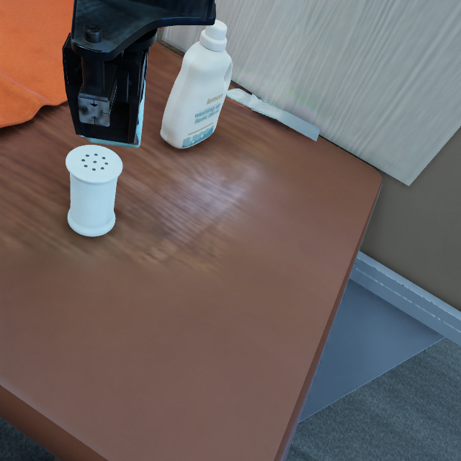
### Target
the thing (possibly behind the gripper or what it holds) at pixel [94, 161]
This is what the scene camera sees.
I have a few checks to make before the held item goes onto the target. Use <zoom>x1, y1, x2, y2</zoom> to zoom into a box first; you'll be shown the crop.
<zoom>40, 70, 190, 220</zoom>
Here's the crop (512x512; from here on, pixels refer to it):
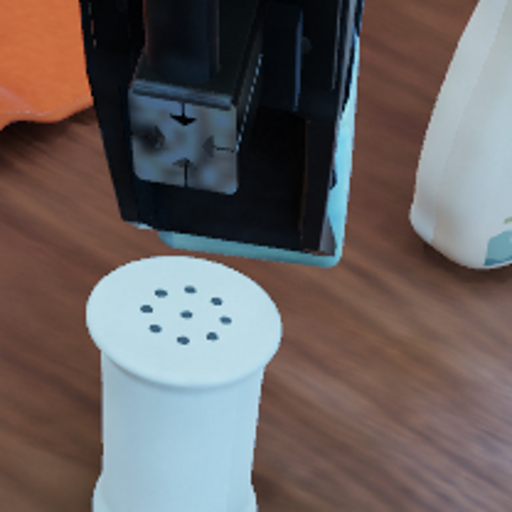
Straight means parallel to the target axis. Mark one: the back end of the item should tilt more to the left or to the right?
right
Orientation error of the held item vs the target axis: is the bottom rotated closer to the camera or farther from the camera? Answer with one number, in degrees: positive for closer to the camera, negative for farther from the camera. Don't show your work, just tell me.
-2
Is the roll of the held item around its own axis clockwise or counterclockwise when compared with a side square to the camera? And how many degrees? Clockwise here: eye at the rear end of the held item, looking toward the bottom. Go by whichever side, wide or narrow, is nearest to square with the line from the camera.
6° clockwise
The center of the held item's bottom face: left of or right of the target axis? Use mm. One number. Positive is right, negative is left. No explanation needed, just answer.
9.3
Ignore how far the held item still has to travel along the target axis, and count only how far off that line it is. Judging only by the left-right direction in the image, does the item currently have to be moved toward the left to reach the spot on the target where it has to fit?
Yes
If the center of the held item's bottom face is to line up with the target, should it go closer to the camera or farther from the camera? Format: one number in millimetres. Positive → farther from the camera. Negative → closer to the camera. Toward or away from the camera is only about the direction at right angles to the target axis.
2.4
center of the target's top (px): (186, 314)
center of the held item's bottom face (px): (259, 207)
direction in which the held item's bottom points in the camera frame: [-0.23, 0.60, 0.77]
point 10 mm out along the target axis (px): (189, 266)
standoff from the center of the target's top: 24.9 mm
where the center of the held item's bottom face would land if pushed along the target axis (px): (246, 332)
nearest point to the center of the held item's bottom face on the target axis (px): (193, 187)
